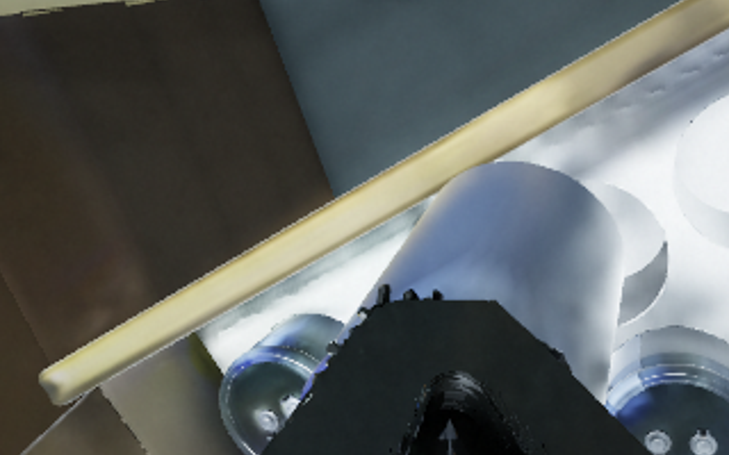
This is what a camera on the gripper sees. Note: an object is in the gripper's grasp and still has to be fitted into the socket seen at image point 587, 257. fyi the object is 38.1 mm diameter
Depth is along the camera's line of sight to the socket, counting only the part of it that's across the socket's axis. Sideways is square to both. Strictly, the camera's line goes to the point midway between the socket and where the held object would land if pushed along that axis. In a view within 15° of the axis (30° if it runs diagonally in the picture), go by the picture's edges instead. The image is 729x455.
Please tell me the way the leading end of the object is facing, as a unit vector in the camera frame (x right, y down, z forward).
[0.24, -0.44, 0.86]
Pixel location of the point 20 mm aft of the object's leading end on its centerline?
[495, 317]
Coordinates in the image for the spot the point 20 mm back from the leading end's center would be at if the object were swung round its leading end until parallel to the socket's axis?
[496, 292]
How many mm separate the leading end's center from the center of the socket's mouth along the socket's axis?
42.4 mm
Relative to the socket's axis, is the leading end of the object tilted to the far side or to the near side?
near side
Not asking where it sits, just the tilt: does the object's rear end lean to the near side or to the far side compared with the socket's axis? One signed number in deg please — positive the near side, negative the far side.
-12
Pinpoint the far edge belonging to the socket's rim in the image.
[557, 321]
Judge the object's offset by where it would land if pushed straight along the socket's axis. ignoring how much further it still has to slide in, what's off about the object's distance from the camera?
it's too close
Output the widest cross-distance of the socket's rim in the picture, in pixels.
159 px
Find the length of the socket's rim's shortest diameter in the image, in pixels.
145 px
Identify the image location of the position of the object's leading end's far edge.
[491, 321]
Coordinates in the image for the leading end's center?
[522, 250]
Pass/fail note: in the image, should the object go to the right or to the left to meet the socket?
To the right
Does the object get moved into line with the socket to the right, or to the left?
right
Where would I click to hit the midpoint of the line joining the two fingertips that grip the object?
[418, 417]
